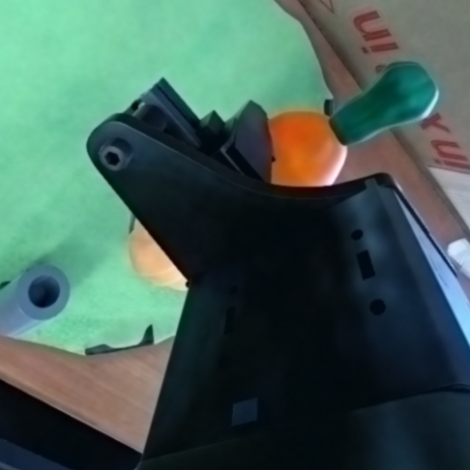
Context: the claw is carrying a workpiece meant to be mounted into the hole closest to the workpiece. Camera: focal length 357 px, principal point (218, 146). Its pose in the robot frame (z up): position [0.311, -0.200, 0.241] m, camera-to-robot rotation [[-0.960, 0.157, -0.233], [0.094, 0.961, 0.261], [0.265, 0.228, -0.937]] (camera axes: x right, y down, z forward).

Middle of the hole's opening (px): (44, 291)
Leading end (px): (151, 233)
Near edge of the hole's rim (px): (29, 299)
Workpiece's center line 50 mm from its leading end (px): (233, 185)
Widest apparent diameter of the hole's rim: 33 px
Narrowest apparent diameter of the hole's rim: 31 px
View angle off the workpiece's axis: 43.5°
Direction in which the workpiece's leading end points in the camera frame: [-0.71, 0.49, 0.51]
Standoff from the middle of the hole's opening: 96.8 mm
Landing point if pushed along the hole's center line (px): (51, 293)
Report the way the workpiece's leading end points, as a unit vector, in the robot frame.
[0.64, 0.54, -0.55]
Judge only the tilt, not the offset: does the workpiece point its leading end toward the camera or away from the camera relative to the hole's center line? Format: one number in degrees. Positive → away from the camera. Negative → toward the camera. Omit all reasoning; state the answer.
-0.8
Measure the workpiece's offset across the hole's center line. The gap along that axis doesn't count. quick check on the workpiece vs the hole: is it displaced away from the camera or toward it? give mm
away from the camera, 2.7 mm
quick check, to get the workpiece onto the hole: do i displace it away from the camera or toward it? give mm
toward the camera, 2.7 mm
